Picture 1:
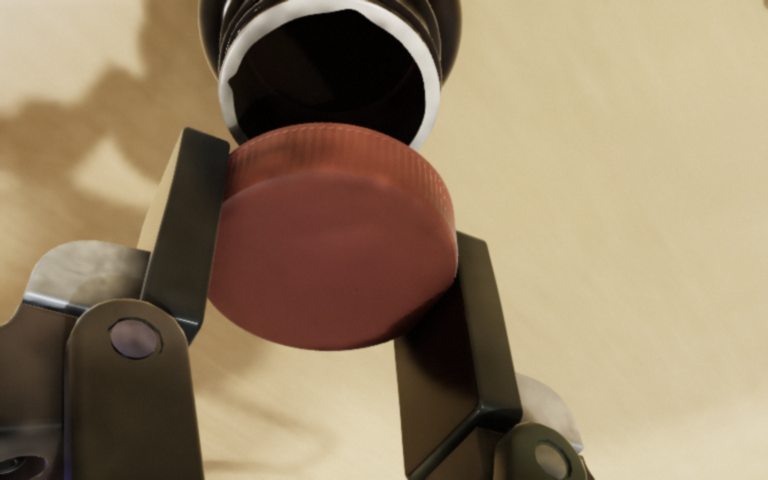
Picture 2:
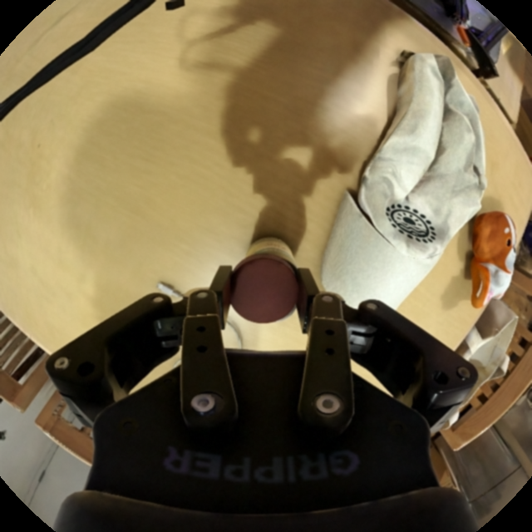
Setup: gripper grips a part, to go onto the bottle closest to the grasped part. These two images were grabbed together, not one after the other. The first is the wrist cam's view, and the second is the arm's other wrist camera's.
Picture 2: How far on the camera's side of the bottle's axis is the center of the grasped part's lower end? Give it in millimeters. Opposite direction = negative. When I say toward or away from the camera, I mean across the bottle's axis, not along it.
16.2
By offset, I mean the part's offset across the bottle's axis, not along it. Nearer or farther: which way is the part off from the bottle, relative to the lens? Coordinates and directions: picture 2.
Nearer
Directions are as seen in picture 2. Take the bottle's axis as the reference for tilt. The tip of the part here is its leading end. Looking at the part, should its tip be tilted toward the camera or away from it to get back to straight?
toward
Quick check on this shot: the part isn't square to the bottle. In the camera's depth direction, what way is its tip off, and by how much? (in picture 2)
Away from the camera, 2.8°
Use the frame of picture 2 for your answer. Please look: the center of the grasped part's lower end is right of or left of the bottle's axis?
Left
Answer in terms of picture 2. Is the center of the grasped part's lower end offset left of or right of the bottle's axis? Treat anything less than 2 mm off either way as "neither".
Left
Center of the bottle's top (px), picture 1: [330, 102]
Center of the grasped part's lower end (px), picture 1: [328, 224]
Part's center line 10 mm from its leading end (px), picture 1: [326, 268]
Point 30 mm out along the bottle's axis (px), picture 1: [327, 227]
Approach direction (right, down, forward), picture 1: [-0.04, -0.67, 0.74]
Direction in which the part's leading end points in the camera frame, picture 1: [-0.02, -0.70, 0.71]
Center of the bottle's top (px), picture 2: [273, 301]
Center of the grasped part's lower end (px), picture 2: [263, 286]
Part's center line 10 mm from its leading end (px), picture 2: [263, 292]
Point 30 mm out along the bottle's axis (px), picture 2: [275, 326]
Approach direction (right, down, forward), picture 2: [-0.02, -0.35, 0.94]
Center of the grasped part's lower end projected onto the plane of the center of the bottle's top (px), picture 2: [263, 279]
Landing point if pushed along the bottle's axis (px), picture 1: [329, 187]
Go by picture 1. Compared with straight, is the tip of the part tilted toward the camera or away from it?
The tip is tilted 2.5° toward the camera.
